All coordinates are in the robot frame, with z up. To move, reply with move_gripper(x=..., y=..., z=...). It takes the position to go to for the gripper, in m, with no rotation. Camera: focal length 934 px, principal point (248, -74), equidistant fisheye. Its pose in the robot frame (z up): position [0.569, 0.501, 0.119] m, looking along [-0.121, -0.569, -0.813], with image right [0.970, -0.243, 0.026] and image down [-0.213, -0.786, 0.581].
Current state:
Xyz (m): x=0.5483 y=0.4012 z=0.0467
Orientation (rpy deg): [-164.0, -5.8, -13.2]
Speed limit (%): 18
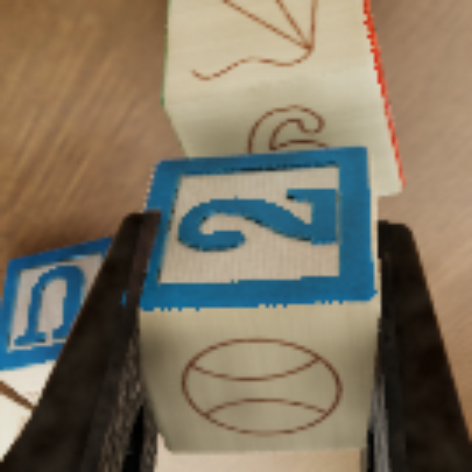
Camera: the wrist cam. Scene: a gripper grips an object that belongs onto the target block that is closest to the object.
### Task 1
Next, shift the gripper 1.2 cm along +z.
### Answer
move_gripper(x=0.5483, y=0.4012, z=0.0587)

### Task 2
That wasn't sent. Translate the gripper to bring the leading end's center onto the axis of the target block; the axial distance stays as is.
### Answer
move_gripper(x=0.5529, y=0.4095, z=0.0467)
